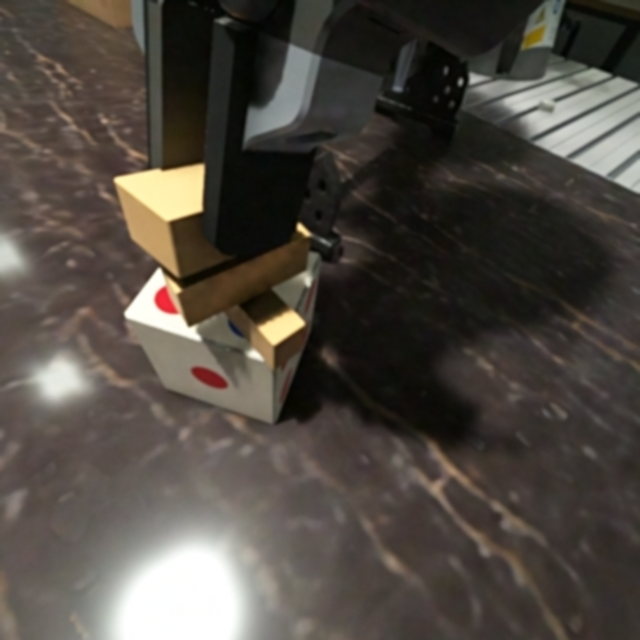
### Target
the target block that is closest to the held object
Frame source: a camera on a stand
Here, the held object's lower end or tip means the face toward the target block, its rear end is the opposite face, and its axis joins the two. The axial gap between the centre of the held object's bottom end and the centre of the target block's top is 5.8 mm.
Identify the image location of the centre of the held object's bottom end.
x=221, y=235
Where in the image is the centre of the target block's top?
x=239, y=246
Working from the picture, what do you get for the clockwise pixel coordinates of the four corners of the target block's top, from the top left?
x=153, y=260, x=287, y=210, x=313, y=234, x=177, y=293
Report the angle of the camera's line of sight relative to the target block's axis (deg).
49°
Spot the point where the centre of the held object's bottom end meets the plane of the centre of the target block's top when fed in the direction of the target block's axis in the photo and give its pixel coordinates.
x=223, y=252
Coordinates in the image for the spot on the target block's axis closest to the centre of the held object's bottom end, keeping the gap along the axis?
x=238, y=229
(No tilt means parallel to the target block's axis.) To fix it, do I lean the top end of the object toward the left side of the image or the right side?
Left side
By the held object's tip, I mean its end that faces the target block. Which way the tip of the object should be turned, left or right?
It should be turned to the right.
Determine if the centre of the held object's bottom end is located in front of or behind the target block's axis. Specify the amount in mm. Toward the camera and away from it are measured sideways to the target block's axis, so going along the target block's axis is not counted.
In front, 2.0 mm
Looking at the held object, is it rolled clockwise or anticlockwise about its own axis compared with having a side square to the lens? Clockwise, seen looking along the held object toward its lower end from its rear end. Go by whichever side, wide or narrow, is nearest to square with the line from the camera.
Anticlockwise
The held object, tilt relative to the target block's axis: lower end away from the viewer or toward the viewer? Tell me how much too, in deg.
Toward, 3°
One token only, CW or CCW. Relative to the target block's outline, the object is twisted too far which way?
CCW
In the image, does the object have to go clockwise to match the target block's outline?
Yes.
